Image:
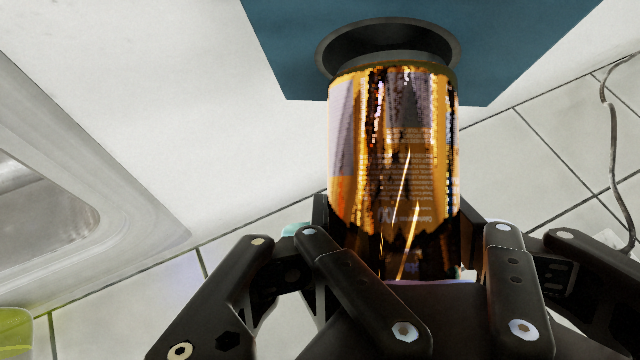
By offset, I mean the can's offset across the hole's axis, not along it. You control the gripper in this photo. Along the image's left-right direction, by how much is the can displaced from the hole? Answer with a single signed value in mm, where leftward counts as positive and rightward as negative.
-2.4 mm

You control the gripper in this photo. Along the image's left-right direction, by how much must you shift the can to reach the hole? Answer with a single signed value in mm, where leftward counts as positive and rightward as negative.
+2.4 mm

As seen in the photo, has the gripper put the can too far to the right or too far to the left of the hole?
It has put it too far to the right.

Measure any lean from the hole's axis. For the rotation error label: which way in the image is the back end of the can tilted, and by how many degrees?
Right, 3°

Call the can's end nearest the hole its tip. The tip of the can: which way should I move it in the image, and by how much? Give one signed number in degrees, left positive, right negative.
-3°

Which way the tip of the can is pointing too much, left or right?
It points too much to the left.

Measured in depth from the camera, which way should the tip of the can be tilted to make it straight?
Away from the camera
